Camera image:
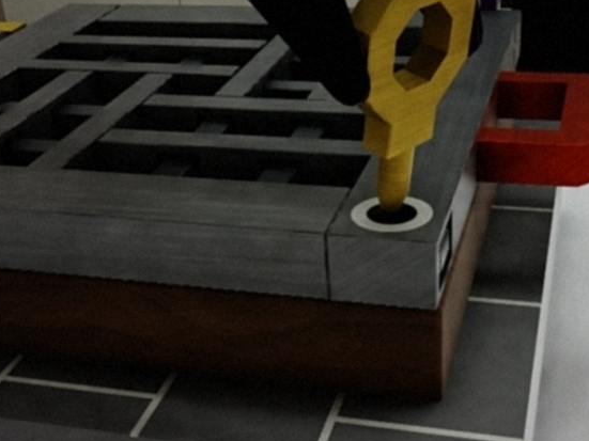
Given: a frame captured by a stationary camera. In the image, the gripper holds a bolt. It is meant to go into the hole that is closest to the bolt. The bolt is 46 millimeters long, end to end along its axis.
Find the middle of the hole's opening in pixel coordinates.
(391, 213)

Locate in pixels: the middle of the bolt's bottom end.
(390, 207)

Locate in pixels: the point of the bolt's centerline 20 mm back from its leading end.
(401, 109)

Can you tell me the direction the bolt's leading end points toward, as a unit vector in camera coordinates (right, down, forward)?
[-0.05, 0.81, 0.59]

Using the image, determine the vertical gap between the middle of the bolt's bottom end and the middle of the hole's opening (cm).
0.2

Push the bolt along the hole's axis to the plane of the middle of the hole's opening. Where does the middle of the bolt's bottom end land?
(390, 215)

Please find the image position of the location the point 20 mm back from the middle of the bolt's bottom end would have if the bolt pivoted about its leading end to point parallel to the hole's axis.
(388, 103)

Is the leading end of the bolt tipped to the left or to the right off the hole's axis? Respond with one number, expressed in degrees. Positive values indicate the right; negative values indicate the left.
-6

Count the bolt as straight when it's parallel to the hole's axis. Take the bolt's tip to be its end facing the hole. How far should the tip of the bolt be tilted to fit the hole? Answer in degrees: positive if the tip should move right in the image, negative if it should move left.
+6°

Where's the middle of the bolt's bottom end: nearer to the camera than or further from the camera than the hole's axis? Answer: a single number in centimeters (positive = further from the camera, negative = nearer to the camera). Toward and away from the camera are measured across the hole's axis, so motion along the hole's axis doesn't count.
-0.1

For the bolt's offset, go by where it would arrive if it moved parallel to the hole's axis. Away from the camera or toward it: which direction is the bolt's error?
Toward the camera.

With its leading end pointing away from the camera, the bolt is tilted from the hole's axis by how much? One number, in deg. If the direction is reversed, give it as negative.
7

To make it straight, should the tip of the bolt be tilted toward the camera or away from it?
The tip should be tilted 7° toward the camera.
